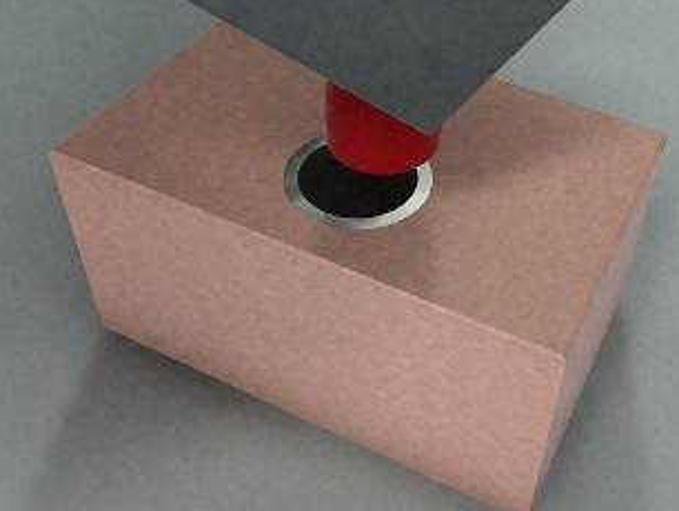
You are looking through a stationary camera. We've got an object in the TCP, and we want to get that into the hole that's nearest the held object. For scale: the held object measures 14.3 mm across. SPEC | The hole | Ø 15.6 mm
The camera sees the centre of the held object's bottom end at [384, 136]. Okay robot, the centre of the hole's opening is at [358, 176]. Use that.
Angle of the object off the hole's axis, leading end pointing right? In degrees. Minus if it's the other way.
1.0
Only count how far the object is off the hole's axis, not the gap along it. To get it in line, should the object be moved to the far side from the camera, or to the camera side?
To the far side from the camera, 1.6 mm.
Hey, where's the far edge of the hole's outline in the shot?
[359, 137]
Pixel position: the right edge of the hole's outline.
[418, 176]
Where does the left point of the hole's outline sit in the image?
[297, 176]
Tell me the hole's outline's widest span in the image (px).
121 px
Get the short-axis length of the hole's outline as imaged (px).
81 px
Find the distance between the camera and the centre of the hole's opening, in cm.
11.4 cm
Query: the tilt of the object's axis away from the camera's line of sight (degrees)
49.4°
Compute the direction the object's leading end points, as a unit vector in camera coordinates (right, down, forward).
[-0.05, 0.73, 0.68]
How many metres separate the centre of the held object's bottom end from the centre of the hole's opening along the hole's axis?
0.0080 m
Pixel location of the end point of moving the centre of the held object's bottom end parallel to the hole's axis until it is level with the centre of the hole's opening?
[383, 184]
